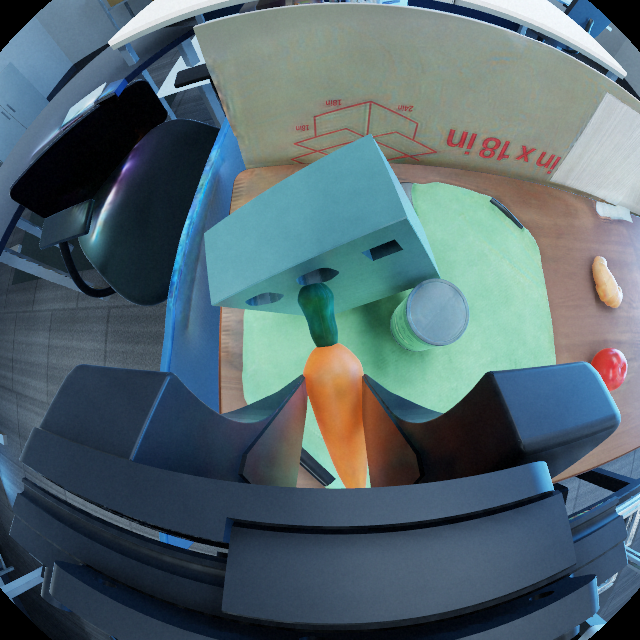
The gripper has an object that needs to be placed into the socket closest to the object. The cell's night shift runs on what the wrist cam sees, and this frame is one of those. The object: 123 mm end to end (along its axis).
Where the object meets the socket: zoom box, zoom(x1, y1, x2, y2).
zoom(200, 250, 390, 440)
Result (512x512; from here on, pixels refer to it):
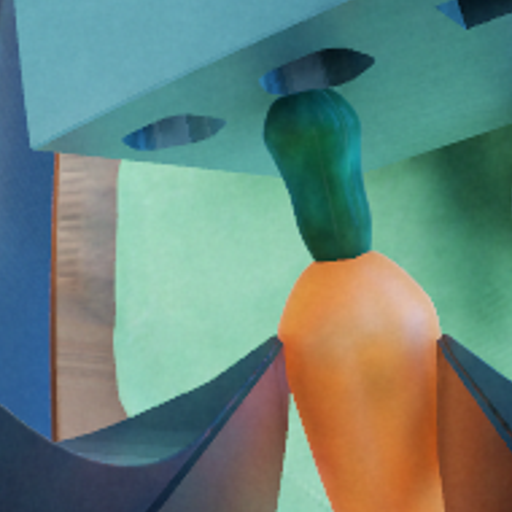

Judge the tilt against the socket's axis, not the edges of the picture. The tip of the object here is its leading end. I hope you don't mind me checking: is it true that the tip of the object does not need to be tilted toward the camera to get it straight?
Yes

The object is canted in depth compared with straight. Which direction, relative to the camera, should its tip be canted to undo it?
Away from the camera

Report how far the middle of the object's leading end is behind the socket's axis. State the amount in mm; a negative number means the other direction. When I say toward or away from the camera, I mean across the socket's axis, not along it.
3.5

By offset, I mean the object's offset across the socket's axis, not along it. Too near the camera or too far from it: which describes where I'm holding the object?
Too far from it.

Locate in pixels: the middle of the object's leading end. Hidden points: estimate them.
[301, 91]

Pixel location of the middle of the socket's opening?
[317, 72]

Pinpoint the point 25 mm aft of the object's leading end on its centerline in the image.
[334, 229]

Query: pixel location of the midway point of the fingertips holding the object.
[358, 352]

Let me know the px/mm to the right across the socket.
5.8

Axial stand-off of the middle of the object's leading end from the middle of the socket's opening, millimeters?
1.7 mm

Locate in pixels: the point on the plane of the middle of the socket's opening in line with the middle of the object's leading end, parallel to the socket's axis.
[299, 83]

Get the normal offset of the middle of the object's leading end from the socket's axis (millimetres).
5.0
